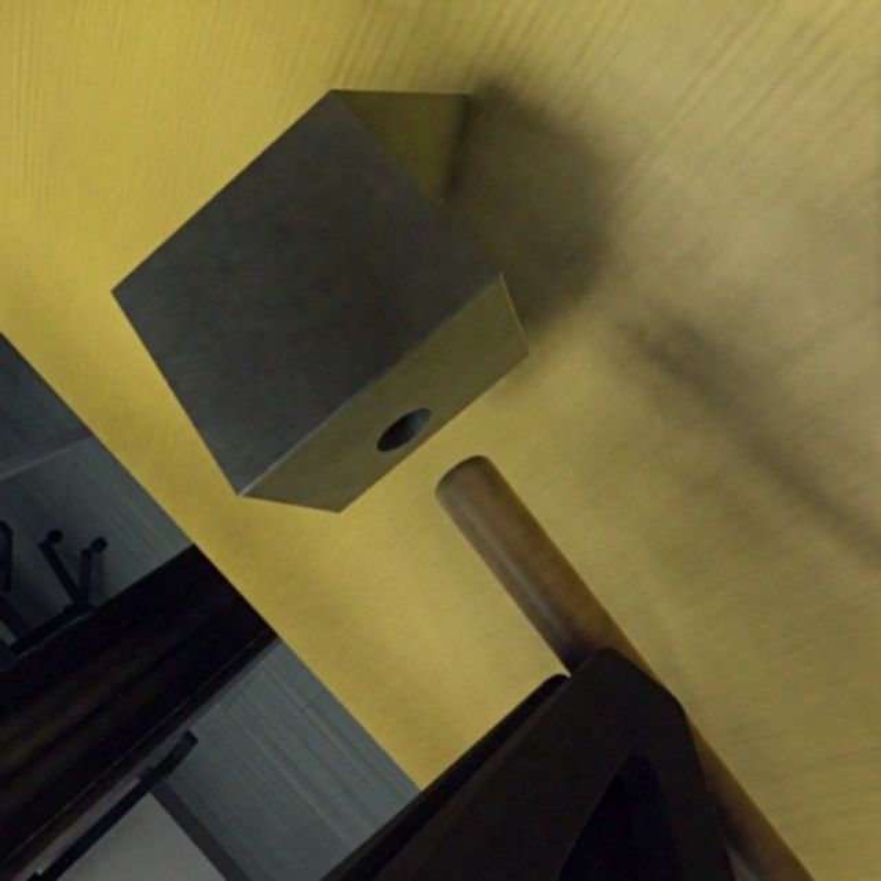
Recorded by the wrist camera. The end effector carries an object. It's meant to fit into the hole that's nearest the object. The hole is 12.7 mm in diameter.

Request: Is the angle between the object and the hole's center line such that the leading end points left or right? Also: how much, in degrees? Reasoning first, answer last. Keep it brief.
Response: Leading end at [456, 471]
50 mm back along its center line: [650, 721]
If it were straight, that would be at [651, 721]
The difference has a component of 0.2 px left
At about 6.53 px/mm, that's 0.2 / 6.53 = 0.0 mm
Its rear end leans asin(0.0 / 50) = 0° that way
=> 0°
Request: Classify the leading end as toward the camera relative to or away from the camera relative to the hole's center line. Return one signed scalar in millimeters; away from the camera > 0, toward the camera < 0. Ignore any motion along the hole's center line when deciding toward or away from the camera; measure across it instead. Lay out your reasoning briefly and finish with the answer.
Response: Leading end at [456, 471], hole at [404, 430]
Gap along the axis ≈ 14.8 mm
Pushed straight in, it lands at [409, 410]
Its miss has a component of 12.4 px toward the camera
Scale that way ≈ 1.92 px/mm
Offset = 12.4 / 1.92 = 6.5 mm
=> -6.5
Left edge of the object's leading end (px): [430, 491]
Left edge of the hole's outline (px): [378, 450]
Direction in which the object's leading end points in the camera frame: [-0.59, -0.75, 0.31]
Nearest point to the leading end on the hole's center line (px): [448, 488]
